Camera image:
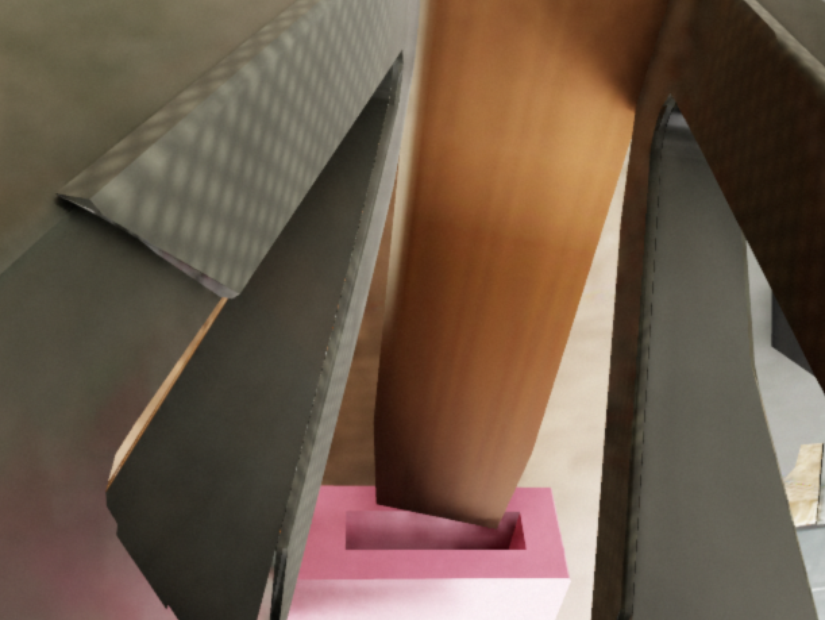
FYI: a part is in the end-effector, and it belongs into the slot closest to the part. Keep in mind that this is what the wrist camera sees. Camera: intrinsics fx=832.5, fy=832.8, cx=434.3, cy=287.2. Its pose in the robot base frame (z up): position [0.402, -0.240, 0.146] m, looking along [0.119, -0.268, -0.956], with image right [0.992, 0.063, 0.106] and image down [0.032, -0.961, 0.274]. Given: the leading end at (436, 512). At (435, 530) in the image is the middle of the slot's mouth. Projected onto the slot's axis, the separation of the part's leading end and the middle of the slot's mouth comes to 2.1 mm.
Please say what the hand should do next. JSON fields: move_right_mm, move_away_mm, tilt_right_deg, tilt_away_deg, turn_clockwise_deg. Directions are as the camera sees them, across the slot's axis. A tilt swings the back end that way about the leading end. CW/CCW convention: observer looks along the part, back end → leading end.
{"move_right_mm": 0.3, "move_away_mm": -1.7, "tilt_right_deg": 0, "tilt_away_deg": 1, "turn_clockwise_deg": -13}

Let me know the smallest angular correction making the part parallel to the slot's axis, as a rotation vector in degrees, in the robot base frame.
[-1, 0, 0]

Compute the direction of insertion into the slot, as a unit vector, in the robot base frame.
[-0.01, -0.90, -0.43]

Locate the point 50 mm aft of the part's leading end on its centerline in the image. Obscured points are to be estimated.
(485, 274)

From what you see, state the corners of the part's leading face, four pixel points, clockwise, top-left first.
(377, 496), (498, 521), (497, 529), (375, 504)

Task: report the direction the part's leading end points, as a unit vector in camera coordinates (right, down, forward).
[-0.11, 0.73, 0.67]

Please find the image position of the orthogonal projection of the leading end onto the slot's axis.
(437, 522)

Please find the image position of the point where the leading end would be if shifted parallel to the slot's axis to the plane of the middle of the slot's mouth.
(435, 520)

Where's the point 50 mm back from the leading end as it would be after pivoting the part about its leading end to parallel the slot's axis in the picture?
(483, 267)
